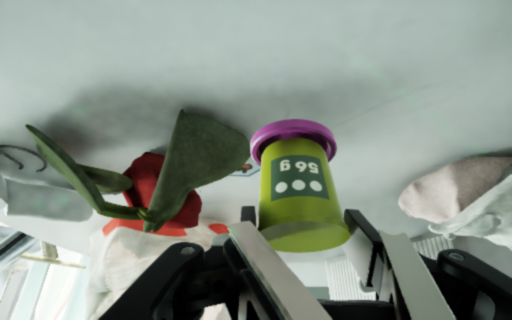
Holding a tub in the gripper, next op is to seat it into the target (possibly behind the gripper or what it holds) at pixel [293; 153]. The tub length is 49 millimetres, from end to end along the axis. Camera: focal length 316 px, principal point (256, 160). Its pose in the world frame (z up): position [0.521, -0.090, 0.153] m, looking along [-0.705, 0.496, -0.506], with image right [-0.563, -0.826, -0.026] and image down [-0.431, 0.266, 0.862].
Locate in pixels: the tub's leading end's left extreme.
(261, 157)
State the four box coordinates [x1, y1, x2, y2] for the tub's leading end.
[261, 136, 325, 172]
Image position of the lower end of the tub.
(293, 156)
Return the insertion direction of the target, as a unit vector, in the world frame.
[0.00, 0.00, -1.00]
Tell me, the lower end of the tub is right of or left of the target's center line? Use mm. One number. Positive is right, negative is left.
-0.1
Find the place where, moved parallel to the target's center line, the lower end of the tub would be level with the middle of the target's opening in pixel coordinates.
(293, 154)
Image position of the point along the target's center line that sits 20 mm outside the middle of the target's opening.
(294, 184)
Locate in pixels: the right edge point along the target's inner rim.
(330, 152)
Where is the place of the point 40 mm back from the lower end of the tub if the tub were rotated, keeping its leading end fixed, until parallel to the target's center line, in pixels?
(295, 222)
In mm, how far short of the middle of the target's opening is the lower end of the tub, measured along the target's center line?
1.3 mm
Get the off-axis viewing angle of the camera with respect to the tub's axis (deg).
57 degrees
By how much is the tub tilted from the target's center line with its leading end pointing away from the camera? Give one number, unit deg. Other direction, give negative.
2
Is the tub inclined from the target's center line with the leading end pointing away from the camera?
Yes
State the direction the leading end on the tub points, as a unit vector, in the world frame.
[-0.02, 0.03, -1.00]
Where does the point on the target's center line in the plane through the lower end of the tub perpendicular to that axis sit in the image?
(293, 155)
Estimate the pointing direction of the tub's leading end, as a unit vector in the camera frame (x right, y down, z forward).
[0.01, -0.84, 0.54]
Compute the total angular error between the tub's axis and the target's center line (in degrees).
2 degrees
